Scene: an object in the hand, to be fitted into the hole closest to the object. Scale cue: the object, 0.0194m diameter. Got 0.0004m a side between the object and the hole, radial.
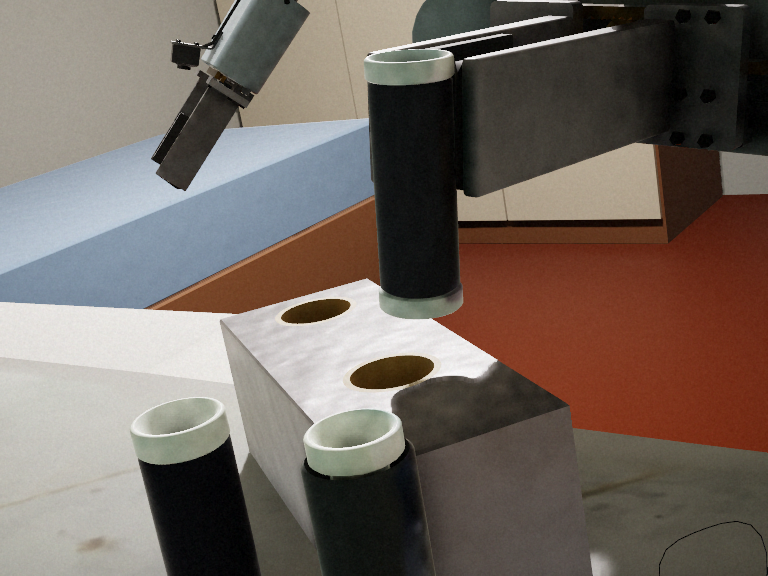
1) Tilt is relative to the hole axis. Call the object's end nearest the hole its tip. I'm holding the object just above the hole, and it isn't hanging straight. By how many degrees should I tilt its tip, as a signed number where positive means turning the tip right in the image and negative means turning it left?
6°
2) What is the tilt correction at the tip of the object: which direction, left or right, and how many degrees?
Right, 6°
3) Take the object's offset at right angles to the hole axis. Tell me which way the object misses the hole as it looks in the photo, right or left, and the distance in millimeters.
Right, 9.5 millimeters
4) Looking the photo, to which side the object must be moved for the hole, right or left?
Left
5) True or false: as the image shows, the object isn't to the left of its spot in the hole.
True
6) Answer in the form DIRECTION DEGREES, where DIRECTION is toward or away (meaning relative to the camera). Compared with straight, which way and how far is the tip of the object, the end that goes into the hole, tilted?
away 3
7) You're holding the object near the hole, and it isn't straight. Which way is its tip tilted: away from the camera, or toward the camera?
away
